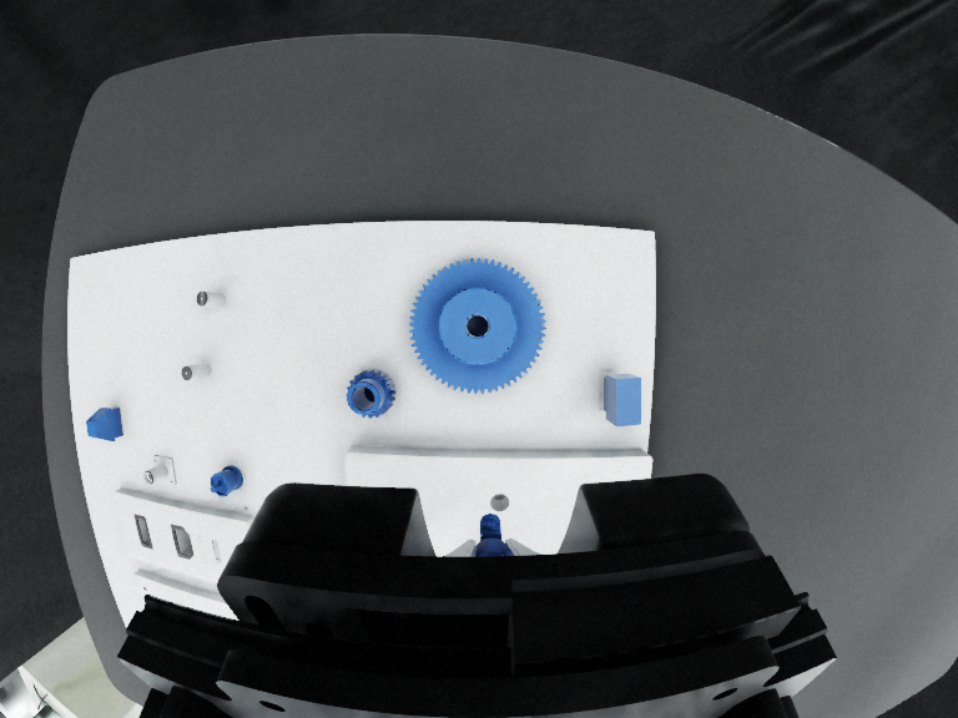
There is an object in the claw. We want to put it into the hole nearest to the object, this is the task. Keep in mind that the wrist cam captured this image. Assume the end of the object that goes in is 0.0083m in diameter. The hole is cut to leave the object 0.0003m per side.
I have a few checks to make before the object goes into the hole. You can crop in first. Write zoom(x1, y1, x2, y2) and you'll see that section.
zoom(440, 450, 570, 580)
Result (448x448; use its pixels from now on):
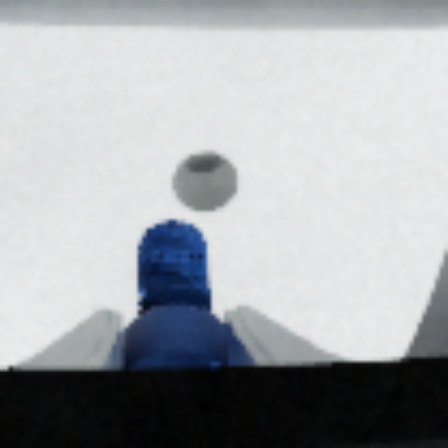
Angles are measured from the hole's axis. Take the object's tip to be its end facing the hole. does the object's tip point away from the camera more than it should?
no
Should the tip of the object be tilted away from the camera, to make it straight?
Yes
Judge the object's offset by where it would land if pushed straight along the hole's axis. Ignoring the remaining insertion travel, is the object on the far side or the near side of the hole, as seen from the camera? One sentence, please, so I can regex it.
It is on the near side.
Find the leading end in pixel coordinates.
[171, 244]
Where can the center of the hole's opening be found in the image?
[205, 182]
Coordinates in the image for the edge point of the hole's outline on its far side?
[207, 211]
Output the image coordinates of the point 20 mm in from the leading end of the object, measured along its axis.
[176, 346]
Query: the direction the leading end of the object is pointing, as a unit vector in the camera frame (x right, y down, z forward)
[0.00, -0.23, 0.97]
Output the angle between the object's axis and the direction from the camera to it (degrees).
35°
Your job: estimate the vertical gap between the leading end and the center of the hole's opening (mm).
26.6 mm
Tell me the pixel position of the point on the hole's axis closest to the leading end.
[214, 266]
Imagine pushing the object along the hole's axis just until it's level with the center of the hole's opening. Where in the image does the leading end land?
[168, 162]
